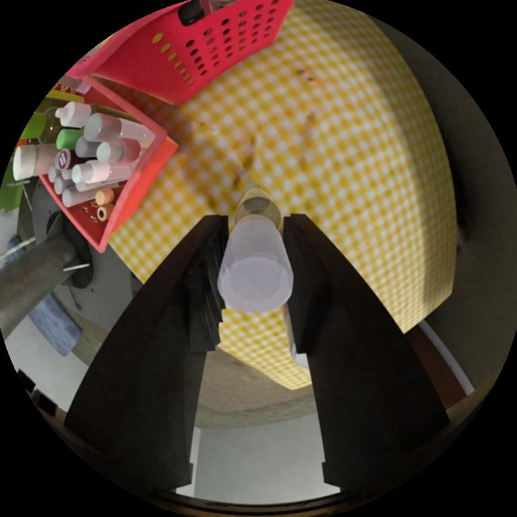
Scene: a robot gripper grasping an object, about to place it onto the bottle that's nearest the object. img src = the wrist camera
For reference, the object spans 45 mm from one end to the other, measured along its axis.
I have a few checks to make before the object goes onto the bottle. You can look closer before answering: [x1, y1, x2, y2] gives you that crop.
[190, 170, 330, 310]
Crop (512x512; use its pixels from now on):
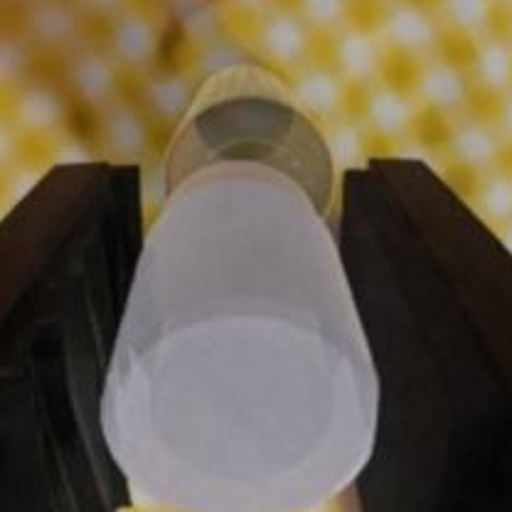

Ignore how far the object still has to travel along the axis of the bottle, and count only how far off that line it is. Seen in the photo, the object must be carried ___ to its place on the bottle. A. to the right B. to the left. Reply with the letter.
A

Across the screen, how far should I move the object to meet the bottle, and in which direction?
2 mm to the right

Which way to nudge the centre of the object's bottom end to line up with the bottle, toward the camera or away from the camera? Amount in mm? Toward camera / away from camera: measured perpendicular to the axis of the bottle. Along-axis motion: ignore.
2 mm toward

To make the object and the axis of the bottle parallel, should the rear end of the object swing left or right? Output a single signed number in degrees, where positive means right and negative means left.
0

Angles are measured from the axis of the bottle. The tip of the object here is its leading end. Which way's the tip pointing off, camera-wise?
Toward the camera.

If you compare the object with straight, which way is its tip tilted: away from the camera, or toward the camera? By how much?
Toward the camera, 2 degrees
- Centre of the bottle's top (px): (250, 194)
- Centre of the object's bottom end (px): (238, 238)
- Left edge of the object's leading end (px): (158, 243)
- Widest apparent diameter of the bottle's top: 110 px
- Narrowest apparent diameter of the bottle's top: 105 px
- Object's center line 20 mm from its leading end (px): (239, 300)
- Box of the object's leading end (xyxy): [157, 160, 318, 310]
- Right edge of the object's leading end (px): (319, 235)
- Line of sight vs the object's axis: 21 deg
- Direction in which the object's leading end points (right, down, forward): [-0.02, -0.47, 0.88]

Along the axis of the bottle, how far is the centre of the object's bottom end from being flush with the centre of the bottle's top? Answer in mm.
Can't tell exactly from nearly end-on: roughly 13 to 25 mm. A side view would help.
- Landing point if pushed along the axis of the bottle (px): (238, 209)
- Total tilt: 2 deg
